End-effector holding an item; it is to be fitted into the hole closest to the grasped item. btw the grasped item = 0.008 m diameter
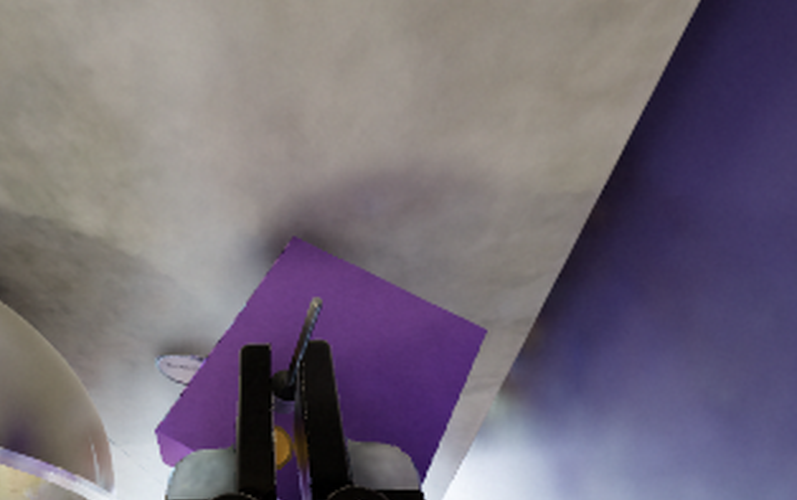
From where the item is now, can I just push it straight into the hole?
No. Tilt the item's back end 2° closer to the camera, pivoting on its leading end. Shift the item 5.1 mm closer to the camera. Then slide it straight in.
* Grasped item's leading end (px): [282, 401]
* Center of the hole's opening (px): [269, 446]
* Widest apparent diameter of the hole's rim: 41 px
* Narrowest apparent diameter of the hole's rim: 38 px
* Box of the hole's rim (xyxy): [248, 428, 289, 466]
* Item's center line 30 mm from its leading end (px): [308, 327]
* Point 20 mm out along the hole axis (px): [277, 415]
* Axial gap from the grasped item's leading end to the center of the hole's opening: 17.5 mm
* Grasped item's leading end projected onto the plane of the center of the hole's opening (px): [274, 429]
